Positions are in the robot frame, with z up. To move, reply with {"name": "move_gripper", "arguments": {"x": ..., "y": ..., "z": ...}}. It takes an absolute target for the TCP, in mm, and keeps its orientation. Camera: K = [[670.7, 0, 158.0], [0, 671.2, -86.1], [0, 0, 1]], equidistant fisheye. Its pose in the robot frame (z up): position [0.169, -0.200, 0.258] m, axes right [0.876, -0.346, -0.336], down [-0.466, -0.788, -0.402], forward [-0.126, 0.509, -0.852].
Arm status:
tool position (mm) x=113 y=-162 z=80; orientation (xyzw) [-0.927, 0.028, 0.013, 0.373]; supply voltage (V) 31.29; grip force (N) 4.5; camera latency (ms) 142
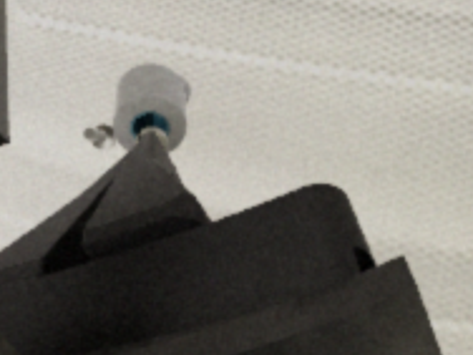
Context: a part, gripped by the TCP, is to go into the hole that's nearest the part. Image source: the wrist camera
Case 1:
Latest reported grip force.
4.5 N
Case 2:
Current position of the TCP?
x=113 y=-162 z=80
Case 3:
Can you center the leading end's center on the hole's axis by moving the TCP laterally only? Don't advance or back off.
{"name": "move_gripper", "arguments": {"x": 111, "y": -163, "z": 79}}
